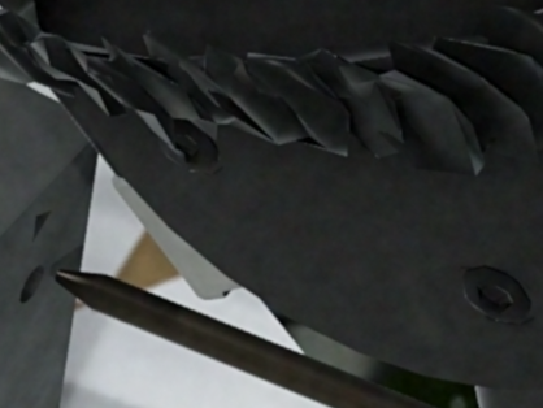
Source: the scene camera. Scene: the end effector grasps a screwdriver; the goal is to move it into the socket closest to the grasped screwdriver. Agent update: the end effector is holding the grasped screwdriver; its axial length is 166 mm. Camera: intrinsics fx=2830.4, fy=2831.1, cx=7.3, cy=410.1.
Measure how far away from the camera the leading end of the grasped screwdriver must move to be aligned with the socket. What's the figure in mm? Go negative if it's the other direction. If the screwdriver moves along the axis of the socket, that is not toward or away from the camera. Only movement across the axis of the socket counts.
-2.4

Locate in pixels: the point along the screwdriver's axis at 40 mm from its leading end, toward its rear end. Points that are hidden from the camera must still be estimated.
[294, 371]

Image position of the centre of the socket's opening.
[32, 284]

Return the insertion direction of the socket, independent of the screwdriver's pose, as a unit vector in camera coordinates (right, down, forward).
[-0.83, -0.47, 0.29]

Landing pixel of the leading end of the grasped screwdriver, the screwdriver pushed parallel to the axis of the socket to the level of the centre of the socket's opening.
[46, 268]

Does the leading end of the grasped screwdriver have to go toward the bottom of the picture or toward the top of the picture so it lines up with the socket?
down

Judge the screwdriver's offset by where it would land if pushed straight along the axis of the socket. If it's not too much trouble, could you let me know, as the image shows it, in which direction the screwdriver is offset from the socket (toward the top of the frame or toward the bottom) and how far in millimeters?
Toward the top of the frame, 3.0 mm

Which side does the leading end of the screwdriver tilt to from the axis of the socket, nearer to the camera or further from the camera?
further

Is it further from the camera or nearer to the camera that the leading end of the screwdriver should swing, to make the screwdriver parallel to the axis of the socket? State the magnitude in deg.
nearer, 5°

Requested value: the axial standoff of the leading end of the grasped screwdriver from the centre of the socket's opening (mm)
2.2 mm

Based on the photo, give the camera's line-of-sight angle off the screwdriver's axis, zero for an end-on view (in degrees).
67°

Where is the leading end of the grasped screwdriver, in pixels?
[58, 275]

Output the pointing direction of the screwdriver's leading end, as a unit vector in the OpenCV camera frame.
[-0.85, -0.37, 0.39]
